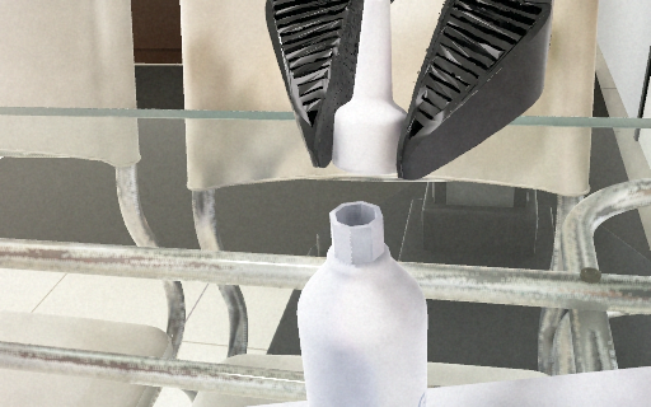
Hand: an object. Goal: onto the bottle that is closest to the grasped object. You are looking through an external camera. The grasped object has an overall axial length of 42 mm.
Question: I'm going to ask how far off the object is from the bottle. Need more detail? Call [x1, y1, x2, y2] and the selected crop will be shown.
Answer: [150, 0, 550, 400]
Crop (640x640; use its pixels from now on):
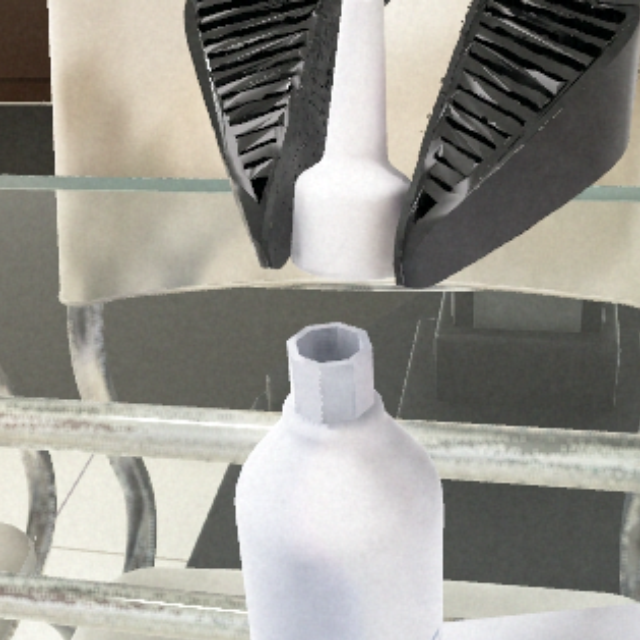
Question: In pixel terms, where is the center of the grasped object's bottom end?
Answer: (350, 266)
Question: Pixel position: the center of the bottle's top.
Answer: (329, 344)
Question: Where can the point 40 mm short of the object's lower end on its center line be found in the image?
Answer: (363, 8)
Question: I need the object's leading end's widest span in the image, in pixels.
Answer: 120 px
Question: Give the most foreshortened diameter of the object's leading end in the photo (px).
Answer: 32 px
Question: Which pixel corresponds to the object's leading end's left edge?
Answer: (290, 264)
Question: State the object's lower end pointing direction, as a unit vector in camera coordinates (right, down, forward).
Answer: [-0.03, 0.95, 0.32]
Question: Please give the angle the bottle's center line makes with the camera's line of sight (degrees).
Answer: 59 deg
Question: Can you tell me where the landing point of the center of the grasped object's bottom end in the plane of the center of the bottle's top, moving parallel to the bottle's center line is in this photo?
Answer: (354, 347)
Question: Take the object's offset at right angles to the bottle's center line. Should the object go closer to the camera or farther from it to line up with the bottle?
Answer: Farther
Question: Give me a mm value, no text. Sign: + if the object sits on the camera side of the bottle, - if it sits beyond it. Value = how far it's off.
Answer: 1.4
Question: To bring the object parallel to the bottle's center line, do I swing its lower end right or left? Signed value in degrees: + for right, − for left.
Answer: 5
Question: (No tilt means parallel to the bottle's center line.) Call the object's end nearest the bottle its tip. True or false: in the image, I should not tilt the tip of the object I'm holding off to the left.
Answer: True
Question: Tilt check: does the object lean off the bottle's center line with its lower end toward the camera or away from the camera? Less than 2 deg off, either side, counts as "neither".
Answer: toward
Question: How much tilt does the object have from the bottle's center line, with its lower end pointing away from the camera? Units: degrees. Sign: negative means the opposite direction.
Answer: -12
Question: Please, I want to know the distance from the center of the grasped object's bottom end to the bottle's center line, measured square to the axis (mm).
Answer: 4.5 mm
